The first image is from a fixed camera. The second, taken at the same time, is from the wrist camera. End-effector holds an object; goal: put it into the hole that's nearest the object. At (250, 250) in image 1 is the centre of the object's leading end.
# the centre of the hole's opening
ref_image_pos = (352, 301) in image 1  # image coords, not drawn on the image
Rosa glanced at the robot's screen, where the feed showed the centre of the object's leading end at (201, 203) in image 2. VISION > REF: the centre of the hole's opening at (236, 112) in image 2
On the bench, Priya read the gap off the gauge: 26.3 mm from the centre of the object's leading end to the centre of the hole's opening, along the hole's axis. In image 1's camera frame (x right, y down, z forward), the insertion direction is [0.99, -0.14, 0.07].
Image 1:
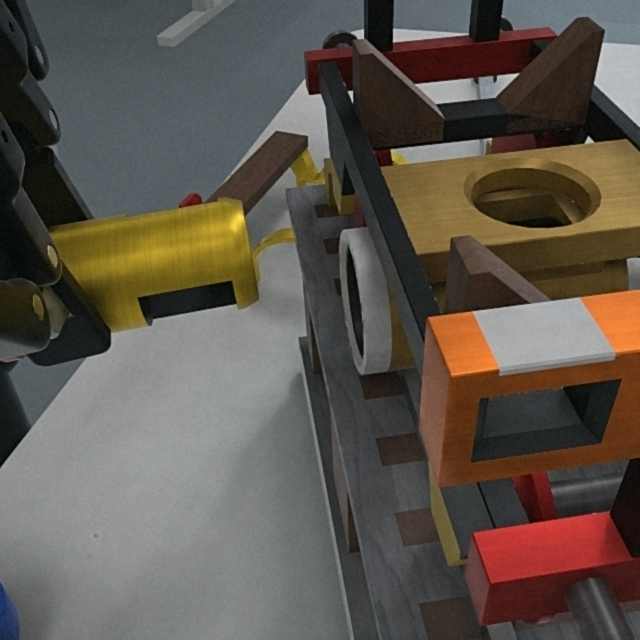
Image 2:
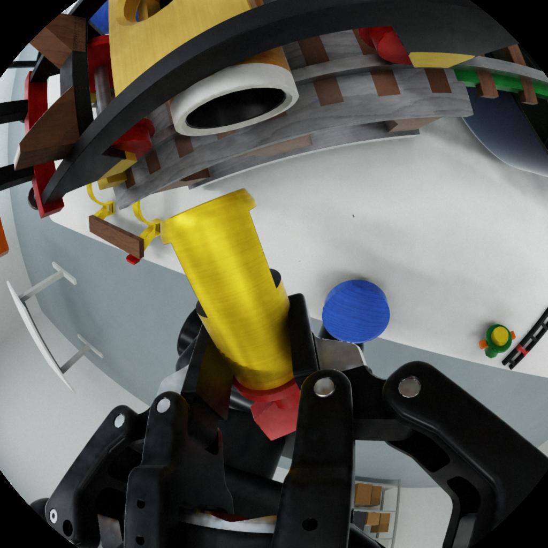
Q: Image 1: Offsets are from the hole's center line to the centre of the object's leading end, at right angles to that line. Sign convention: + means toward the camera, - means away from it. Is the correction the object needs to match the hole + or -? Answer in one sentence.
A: The correction is +.
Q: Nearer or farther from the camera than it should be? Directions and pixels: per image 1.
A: farther
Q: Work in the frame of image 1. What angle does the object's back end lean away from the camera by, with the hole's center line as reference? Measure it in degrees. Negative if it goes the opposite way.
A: -1
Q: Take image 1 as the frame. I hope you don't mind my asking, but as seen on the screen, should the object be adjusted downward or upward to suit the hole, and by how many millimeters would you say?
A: Downward, 18.3 mm
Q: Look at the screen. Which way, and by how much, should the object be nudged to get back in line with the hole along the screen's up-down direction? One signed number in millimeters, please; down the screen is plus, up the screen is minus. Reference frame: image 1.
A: +18.3 mm
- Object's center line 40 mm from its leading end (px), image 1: (109, 275)
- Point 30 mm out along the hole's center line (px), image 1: (246, 316)
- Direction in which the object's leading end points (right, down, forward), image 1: [0.98, -0.18, 0.09]
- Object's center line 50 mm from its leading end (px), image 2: (255, 330)
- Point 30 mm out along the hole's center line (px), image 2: (261, 196)
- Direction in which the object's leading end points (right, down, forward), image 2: [-0.31, -0.87, -0.39]
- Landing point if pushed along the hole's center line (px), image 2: (178, 127)
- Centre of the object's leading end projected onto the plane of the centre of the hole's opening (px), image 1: (341, 238)
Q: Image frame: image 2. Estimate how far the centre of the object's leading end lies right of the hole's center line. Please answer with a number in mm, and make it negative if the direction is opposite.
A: -18.9
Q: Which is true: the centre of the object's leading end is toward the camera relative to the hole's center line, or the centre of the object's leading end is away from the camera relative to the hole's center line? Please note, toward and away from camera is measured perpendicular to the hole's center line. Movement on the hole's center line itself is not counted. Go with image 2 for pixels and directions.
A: Toward
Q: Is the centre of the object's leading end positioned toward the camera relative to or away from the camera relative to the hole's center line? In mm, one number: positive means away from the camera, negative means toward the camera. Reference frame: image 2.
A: -2.6
